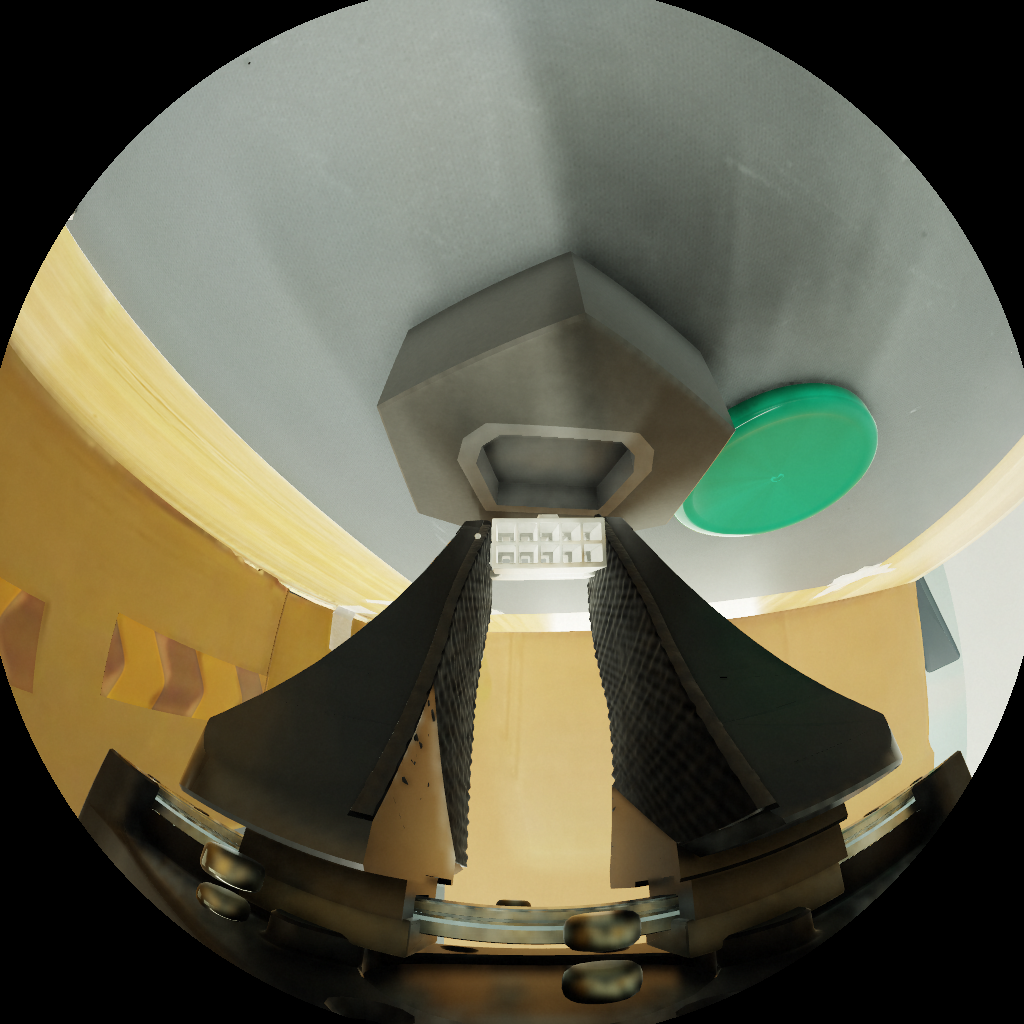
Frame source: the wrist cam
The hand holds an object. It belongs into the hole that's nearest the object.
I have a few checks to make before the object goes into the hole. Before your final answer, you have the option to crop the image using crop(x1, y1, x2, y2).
crop(370, 380, 700, 710)
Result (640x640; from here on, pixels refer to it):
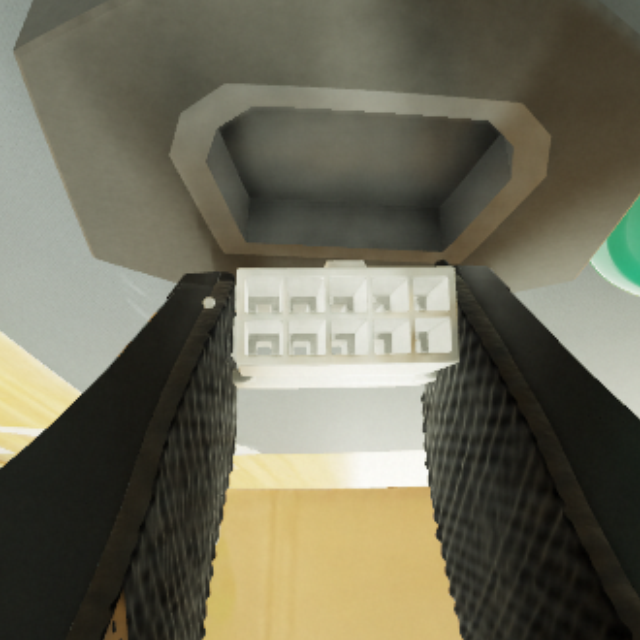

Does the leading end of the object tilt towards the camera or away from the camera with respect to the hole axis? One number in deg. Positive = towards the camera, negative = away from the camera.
15

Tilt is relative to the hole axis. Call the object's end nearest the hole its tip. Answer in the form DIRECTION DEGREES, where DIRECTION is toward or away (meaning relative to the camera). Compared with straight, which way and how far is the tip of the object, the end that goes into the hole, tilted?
toward 15

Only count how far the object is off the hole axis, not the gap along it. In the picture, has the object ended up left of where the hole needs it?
Yes

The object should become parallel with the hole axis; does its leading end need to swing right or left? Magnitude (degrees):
1° right

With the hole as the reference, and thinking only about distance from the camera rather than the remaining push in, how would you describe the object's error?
Further from the camera than the target

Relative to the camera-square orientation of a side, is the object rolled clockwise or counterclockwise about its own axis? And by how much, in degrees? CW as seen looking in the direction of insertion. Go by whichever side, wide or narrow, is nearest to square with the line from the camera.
6° clockwise

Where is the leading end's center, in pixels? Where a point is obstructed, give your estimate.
(335, 280)

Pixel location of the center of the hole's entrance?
(358, 188)

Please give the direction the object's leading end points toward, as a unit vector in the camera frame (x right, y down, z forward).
[-0.01, -0.97, 0.24]

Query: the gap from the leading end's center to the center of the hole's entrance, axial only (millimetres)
8.8

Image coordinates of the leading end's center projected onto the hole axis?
(359, 255)

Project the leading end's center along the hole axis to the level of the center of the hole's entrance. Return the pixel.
(336, 216)

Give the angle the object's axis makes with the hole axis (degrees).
16
